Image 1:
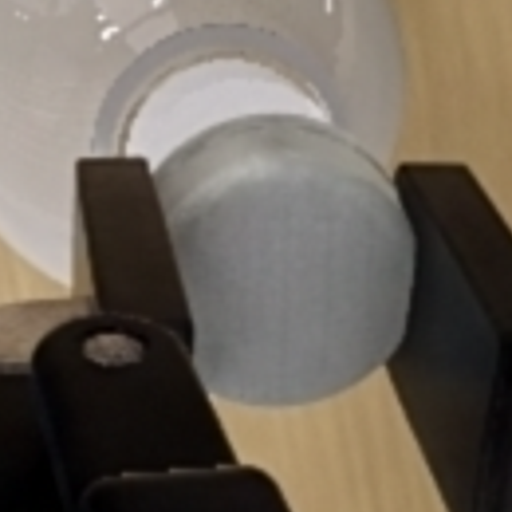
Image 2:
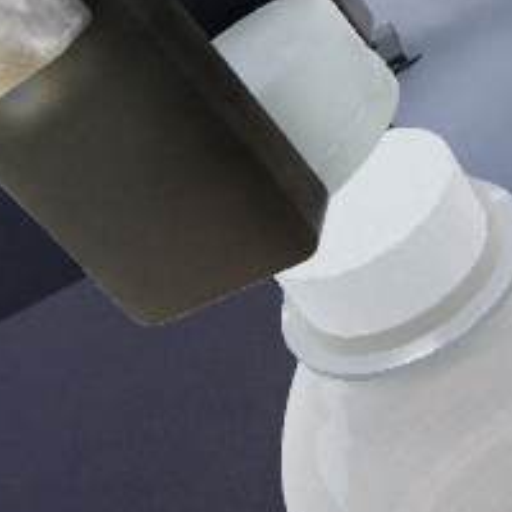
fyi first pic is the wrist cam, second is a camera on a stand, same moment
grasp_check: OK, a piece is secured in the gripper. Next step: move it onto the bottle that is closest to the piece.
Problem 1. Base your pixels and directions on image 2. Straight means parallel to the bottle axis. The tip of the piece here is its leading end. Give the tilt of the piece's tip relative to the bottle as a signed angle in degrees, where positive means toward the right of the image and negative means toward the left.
+5°
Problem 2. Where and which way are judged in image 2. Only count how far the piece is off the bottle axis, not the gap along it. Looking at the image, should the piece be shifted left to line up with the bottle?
No
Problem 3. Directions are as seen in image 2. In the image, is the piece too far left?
Yes
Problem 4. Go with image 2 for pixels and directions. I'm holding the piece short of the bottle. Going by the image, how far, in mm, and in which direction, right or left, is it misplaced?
4.0 mm, left
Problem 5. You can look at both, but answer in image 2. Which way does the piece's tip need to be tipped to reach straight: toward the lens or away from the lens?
Away from the lens, by 6°.
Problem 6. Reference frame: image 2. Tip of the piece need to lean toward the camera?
No
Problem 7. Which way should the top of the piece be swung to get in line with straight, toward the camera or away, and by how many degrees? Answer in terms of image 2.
Toward the camera, 6°
